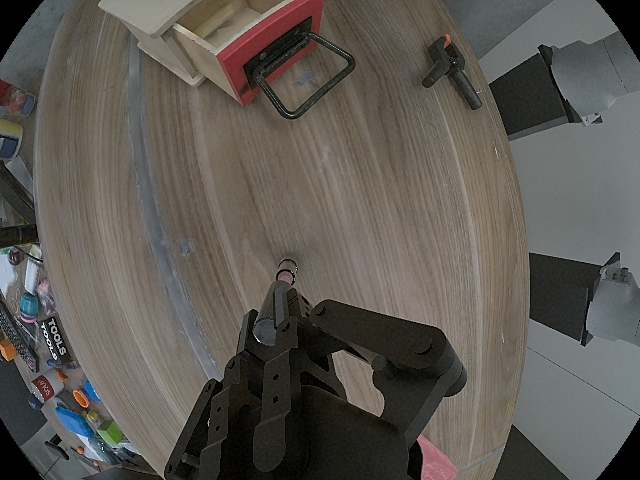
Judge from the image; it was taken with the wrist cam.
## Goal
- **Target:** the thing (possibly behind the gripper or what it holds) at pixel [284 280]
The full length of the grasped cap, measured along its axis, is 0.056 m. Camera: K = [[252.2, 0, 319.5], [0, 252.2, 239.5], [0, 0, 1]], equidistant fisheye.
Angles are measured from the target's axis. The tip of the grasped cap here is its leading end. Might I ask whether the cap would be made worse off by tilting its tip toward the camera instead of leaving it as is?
Yes

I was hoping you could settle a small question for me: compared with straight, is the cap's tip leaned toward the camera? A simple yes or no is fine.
Yes

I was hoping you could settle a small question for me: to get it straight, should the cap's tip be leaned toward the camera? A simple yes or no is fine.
No

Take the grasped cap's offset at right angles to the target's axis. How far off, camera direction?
5.7 mm too far from the camera.

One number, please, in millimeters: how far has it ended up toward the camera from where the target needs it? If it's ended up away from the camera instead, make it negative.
-5.7 mm
